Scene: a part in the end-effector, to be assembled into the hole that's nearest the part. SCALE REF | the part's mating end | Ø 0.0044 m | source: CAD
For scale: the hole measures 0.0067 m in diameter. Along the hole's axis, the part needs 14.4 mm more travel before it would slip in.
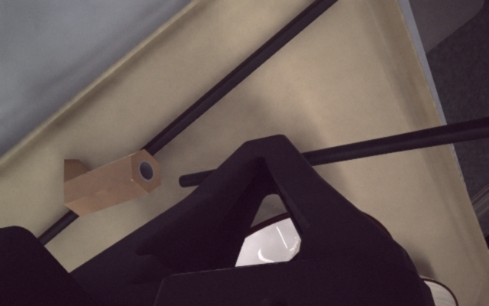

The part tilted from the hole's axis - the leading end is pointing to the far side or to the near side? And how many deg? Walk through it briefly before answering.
If it were straight, the part would be seen about 54° from end-on
It's seen about 63° from end-on
Its rear end leans 63 - 54 = 9° to the far side, so its leading end points to the near side
Answer: near side, 9 deg
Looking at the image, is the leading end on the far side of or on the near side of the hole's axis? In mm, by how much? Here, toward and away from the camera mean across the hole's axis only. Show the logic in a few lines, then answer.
Leading end at x=180, y=181, hole at x=146, y=170
Gap along the axis ≈ 14.4 mm
Pushed straight in, it lands at x=149, y=192
Its miss has a component of 5.2 px to the near side
Scale that way ≈ 1.86 px/mm
Offset = 5.2 / 1.86 = 2.8 mm
Answer: near side, 2.8 mm
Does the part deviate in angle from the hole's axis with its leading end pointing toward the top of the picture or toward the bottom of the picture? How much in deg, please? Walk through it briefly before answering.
Leading end at x=180, y=181
50 mm back along its center line: x=328, y=155
If it were straight, that would be at x=318, y=134
The difference has a component of 24.6 px toward the bottom of the picture
At about 3.42 px/mm, that's 24.6 / 3.42 = 7.2 mm
Its rear end leans asin(7.2 / 50) = 8° that way, so its leading end points toward the top of the picture
Answer: up, 8 deg
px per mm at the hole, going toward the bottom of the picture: 2.8
